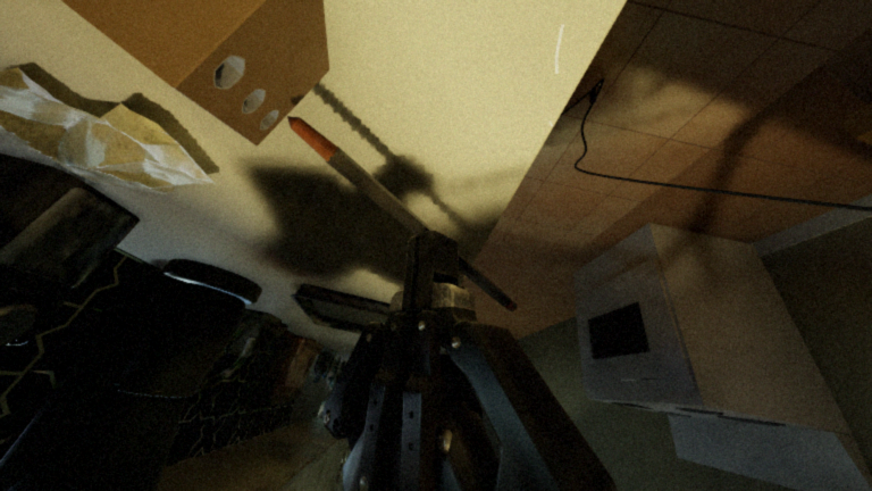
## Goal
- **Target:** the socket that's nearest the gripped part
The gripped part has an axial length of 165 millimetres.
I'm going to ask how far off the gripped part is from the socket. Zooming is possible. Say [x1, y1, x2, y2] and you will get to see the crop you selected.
[220, 50, 370, 200]
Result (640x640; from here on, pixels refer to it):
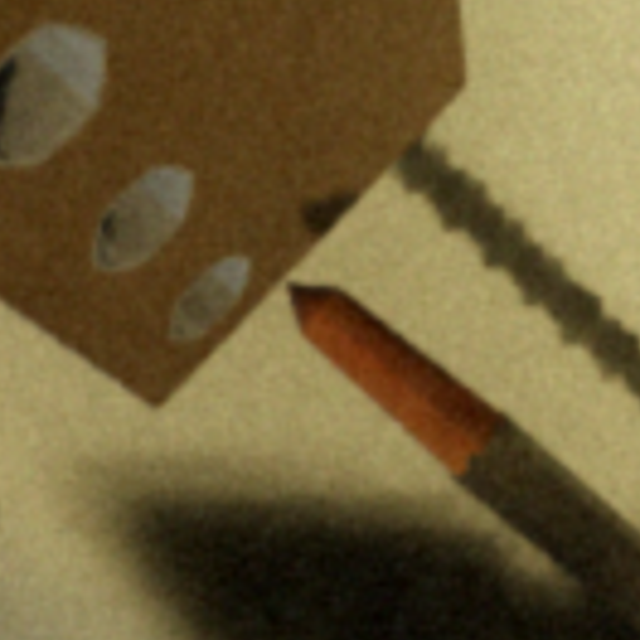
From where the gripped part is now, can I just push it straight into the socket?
No. Tilt the gripped part's back end 13° nearer to the camera, pivoting on its leading end. Move the gripped part 3.5 mm toward the bottom of the picture and 3.8 mm nearer to the camera. Then guide it straight in.
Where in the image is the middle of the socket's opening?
(144, 219)
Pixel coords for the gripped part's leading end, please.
(285, 282)
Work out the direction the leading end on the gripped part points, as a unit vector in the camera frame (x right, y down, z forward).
[-0.64, -0.54, -0.55]
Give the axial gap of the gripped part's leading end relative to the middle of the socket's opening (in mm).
8.1
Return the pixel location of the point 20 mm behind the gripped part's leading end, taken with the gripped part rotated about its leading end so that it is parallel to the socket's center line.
(491, 461)
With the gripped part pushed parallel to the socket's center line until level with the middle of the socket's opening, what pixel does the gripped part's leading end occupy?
(192, 201)
